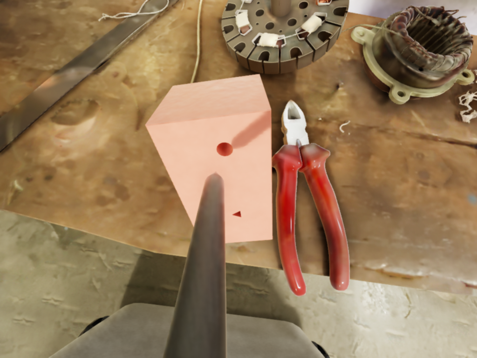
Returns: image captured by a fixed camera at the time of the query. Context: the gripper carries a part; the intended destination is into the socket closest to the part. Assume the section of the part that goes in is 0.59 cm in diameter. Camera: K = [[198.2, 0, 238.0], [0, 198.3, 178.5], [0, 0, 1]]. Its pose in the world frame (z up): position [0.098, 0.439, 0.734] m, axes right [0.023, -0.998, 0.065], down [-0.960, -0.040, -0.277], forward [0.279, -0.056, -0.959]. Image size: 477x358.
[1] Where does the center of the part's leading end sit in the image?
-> (215, 171)

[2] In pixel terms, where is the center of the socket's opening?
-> (224, 149)

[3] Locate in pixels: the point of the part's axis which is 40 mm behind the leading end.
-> (208, 246)

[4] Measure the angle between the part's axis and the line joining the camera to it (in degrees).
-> 18°

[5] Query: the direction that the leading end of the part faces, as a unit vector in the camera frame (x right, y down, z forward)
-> [-0.08, -0.35, 0.93]

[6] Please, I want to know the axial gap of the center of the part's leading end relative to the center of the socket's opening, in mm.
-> 15.5 mm

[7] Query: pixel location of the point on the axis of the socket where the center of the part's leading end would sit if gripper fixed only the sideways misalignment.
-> (223, 173)

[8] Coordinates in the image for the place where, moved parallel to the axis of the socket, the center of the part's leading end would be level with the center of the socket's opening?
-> (218, 147)

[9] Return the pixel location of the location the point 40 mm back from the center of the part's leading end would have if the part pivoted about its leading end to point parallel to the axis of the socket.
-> (202, 295)

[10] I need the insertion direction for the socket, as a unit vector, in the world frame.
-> [0.85, 0.00, -0.52]

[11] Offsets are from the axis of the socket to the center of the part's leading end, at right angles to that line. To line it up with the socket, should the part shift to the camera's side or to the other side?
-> the other side

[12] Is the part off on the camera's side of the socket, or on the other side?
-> the camera's side

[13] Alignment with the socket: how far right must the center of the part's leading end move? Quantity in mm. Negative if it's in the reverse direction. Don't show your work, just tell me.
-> 2.7

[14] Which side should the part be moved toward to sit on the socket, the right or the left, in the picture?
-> right

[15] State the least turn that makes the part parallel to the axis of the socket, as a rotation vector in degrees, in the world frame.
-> [-1, -22, -2]

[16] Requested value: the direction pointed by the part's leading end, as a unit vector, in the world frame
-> [0.60, 0.04, -0.80]

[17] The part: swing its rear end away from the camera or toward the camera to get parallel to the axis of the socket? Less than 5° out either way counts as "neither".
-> Away

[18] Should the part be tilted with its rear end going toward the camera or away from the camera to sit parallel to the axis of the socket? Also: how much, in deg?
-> Away, 22°
